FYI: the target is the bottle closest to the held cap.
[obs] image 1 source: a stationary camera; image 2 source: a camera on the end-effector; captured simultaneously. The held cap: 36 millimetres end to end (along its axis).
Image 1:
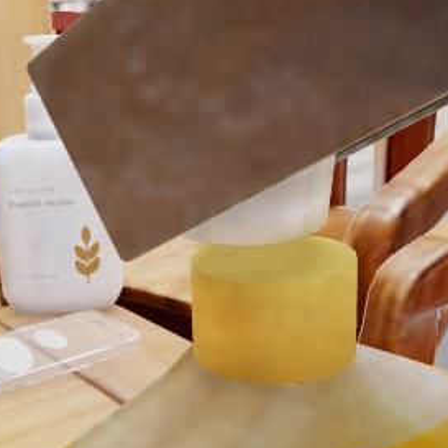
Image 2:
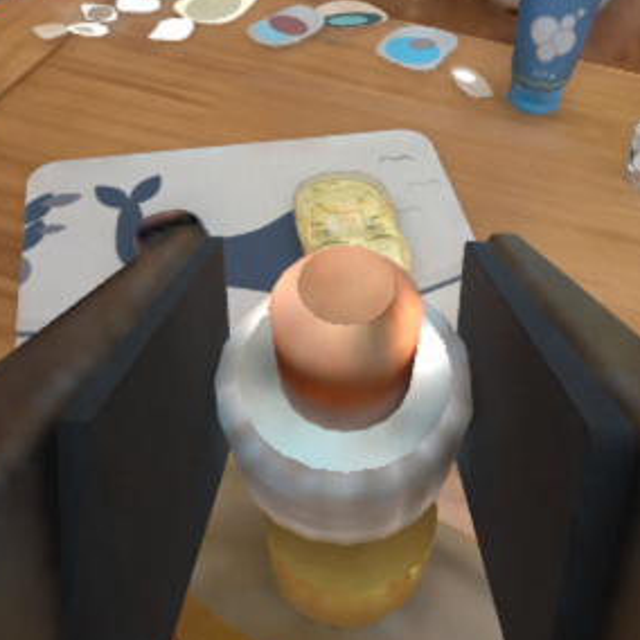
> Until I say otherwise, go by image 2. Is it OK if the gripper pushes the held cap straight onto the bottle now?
No. Swing the held cap's back end 8° to the far side, pivoting on its leading end. Move the held cap 1.4 mm right and 7.6 mm to the near side. Then slide it straight on.
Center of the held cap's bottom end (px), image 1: [225, 206]
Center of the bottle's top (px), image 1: [273, 256]
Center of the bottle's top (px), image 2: [351, 508]
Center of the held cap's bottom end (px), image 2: [345, 436]
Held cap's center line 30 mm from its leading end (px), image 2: [346, 319]
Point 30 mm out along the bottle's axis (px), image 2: [358, 387]
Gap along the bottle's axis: 7.1 mm
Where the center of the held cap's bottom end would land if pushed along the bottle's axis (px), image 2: [344, 461]
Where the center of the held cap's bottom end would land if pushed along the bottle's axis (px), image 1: [226, 251]

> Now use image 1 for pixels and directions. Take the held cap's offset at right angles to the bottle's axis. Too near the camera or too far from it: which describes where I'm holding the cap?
Too far from it.
